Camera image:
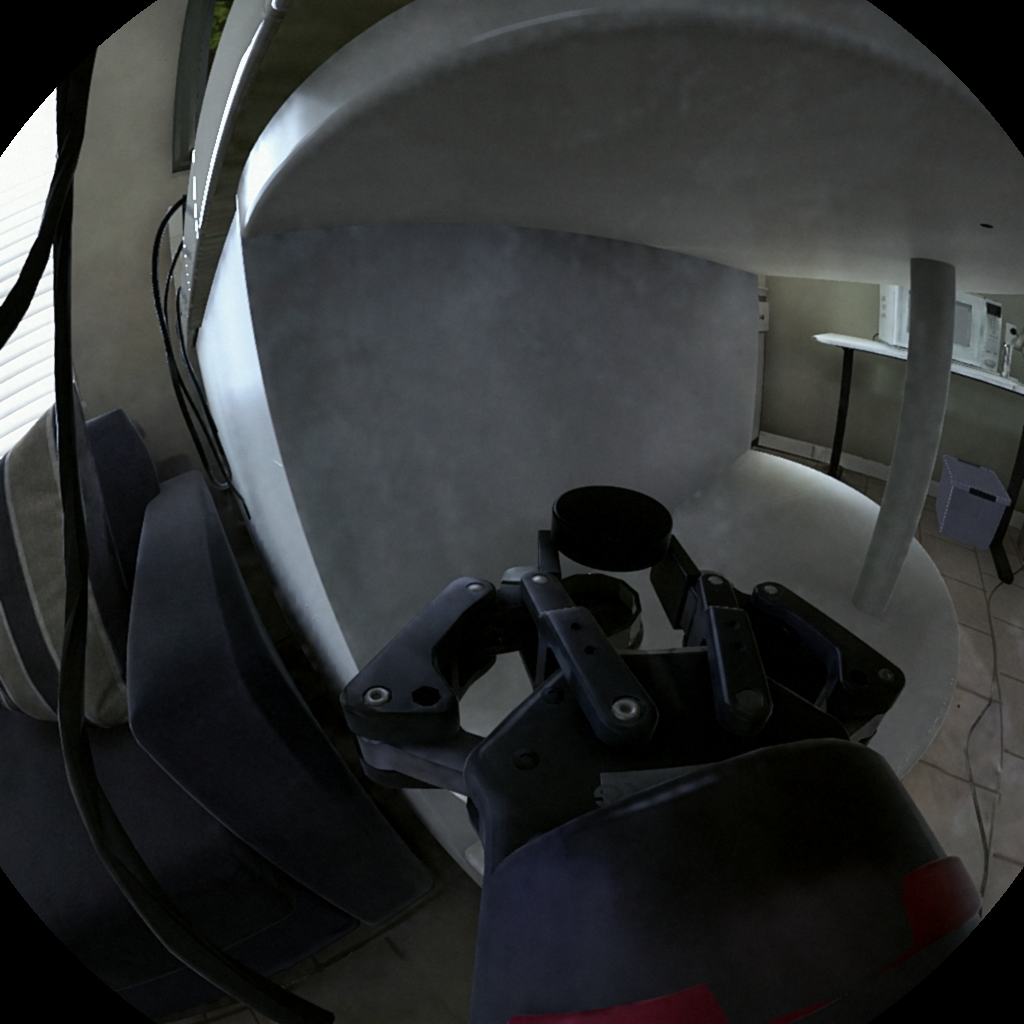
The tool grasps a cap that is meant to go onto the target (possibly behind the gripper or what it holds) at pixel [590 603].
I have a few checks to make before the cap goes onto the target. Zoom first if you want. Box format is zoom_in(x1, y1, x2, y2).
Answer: zoom_in(480, 490, 710, 720)
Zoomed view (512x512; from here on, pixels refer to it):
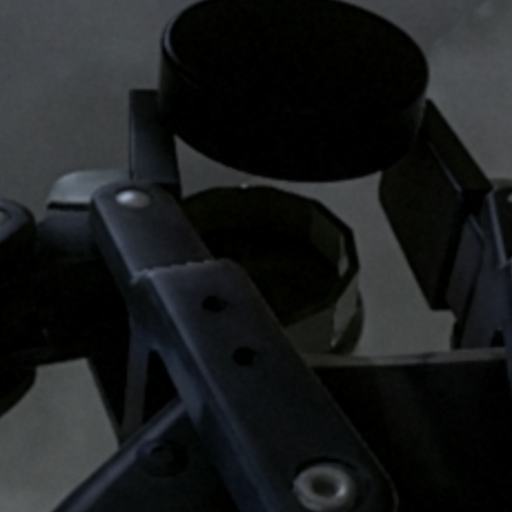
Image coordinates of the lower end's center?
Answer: [288, 106]
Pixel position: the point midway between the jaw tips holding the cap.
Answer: [275, 142]
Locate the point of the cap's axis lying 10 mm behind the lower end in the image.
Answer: [296, 54]
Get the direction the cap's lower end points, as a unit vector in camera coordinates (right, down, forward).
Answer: [-0.02, 0.88, 0.47]
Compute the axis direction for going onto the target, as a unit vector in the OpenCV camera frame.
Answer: [0.09, 0.89, 0.45]
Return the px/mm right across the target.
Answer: 5.9
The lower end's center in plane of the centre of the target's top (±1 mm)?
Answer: No
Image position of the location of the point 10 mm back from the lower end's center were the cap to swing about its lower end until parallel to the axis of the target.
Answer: [289, 54]
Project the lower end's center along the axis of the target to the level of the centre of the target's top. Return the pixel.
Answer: [286, 198]
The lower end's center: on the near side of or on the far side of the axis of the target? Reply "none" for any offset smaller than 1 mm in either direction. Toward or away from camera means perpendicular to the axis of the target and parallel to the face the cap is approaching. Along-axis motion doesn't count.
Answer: Far side
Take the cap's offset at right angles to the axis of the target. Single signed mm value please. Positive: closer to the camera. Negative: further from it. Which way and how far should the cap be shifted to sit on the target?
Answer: 15
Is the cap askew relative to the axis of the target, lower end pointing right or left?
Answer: Left
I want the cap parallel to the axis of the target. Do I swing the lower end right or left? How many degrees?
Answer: 6° right
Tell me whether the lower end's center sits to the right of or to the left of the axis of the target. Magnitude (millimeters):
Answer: 7 mm right
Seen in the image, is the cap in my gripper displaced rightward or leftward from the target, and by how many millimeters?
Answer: Rightward, 7 mm
